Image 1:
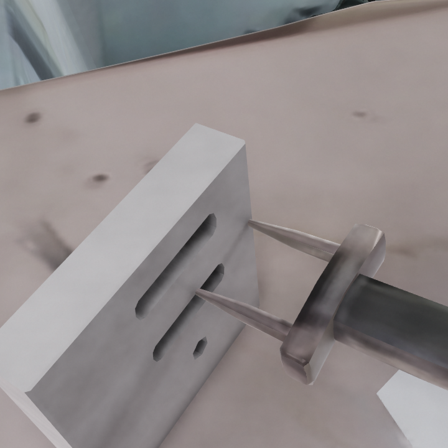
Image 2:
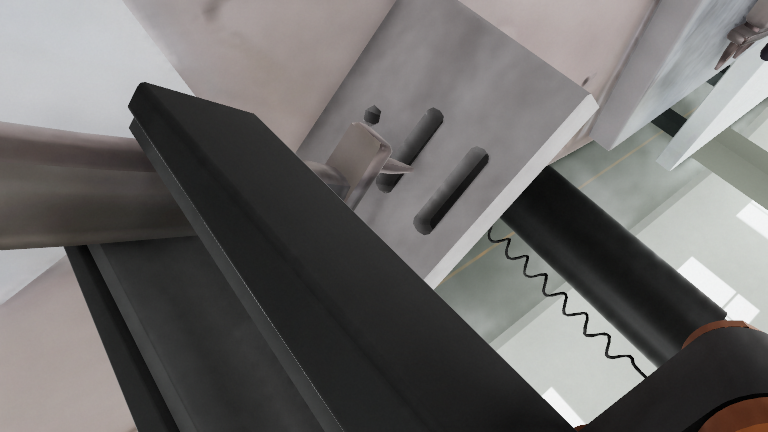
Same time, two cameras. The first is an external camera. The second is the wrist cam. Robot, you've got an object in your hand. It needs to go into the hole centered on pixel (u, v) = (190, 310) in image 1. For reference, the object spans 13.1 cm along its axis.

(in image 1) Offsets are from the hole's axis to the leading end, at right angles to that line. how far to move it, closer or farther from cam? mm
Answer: closer, 2.9 mm
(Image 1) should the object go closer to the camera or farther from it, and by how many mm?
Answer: closer to the camera, 2.9 mm
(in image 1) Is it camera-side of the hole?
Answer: No.
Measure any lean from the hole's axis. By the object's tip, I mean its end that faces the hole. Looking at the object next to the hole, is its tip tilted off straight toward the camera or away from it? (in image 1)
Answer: Its tip is tilted off away from the camera.
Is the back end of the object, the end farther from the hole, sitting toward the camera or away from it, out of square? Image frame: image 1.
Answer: Toward the camera
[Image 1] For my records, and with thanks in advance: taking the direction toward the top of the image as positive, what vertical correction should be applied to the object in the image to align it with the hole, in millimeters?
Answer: -15.8 mm
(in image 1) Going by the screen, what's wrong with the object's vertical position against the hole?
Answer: It's high
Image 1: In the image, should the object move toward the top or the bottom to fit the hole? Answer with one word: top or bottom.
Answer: bottom
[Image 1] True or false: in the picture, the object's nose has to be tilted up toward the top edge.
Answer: True
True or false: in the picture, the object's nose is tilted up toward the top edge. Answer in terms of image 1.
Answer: False
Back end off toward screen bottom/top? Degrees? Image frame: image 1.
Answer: Toward screen top, 3°
